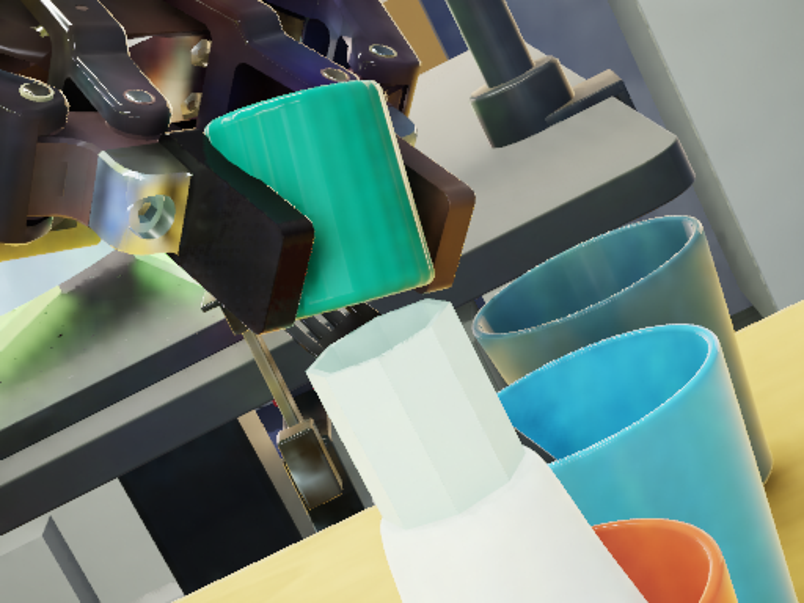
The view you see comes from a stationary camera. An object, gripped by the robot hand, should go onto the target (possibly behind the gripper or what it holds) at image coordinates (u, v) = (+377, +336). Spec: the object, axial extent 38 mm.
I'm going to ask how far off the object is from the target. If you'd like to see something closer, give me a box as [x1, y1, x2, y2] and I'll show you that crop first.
[80, 0, 520, 440]
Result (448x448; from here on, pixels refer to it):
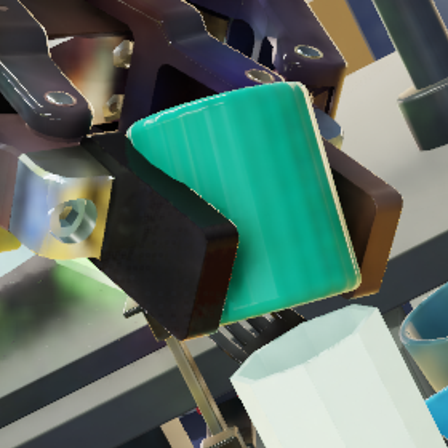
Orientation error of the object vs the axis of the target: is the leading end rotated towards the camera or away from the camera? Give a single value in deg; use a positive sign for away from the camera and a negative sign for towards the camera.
-11
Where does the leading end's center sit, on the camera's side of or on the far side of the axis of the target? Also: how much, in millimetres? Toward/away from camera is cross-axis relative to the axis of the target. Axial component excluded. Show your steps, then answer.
Leading end at [270, 312], target at [303, 343]
Gap along the axis ≈ 7.3 mm
Pushed straight on, it lands at [288, 347]
Its miss has a component of 2.7 px away from the camera
Scale that way ≈ 1.29 px/mm
Offset = 2.7 / 1.29 = 2.1 mm
Answer: 2.1 mm to the far side
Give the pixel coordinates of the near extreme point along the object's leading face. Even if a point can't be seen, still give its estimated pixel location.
[274, 312]
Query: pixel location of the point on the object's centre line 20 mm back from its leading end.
[241, 203]
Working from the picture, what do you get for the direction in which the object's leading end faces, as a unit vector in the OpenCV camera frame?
[0.26, 0.97, 0.02]
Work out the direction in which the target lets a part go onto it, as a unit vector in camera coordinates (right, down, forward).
[0.44, 0.87, 0.22]
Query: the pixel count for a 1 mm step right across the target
5.6
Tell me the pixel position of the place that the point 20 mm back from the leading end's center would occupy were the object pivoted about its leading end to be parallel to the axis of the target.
[219, 213]
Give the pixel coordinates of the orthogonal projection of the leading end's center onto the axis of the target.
[284, 307]
